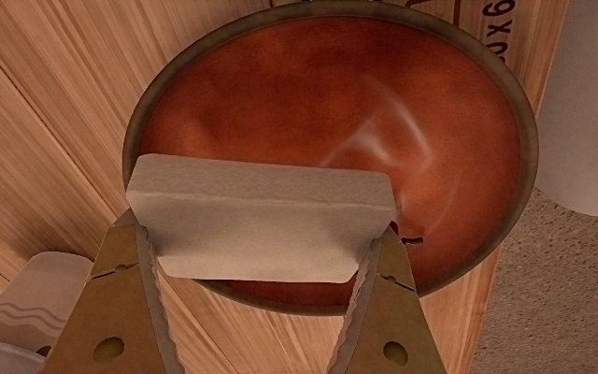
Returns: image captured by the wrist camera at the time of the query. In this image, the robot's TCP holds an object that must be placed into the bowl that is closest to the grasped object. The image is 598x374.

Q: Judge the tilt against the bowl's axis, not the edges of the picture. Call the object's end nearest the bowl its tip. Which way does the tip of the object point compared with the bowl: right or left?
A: Left

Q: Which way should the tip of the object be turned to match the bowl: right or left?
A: Right

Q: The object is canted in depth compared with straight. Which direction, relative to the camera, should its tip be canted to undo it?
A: Away from the camera

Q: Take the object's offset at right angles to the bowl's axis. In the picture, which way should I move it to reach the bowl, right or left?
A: right

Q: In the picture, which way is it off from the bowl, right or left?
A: left

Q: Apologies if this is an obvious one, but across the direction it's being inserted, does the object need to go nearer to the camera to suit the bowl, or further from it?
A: further

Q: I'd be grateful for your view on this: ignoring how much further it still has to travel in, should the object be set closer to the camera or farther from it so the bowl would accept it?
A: farther

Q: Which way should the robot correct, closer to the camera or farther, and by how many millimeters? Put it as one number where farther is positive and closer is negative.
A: +15.1 mm
